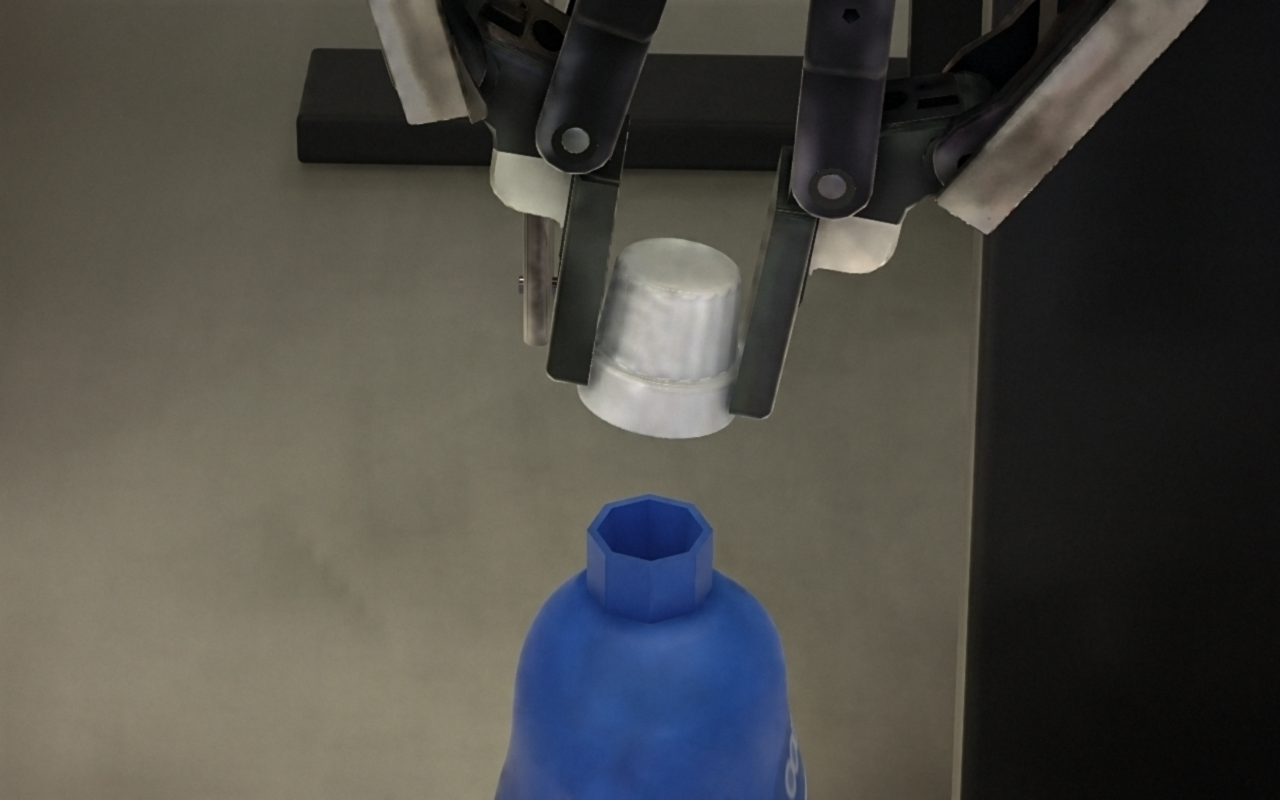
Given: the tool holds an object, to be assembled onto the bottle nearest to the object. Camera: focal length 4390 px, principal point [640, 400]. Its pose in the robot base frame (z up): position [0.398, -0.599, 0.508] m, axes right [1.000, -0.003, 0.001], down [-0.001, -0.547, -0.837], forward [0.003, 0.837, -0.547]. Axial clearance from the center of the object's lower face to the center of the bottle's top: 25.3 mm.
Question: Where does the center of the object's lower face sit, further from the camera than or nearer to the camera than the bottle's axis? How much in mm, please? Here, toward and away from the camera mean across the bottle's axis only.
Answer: 1.9 mm nearer

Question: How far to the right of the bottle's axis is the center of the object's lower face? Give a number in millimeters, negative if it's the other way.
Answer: 1.1

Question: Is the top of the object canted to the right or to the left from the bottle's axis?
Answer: right

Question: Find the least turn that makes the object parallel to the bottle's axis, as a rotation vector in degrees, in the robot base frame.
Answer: [4, -9, 0]

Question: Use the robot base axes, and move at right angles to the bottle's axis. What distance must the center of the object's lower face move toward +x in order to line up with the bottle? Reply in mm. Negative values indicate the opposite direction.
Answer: -1.1

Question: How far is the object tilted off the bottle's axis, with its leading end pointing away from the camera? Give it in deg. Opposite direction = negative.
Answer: -4

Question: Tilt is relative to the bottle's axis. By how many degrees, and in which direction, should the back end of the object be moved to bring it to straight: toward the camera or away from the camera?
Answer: 4°, toward the camera
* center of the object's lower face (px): [656, 400]
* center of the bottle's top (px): [649, 529]
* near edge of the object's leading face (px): [657, 439]
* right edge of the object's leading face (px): [736, 411]
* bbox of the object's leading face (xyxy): [577, 360, 735, 440]
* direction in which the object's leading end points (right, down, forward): [-0.15, 0.87, 0.48]
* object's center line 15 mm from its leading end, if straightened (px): [656, 317]
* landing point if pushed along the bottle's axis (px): [656, 535]
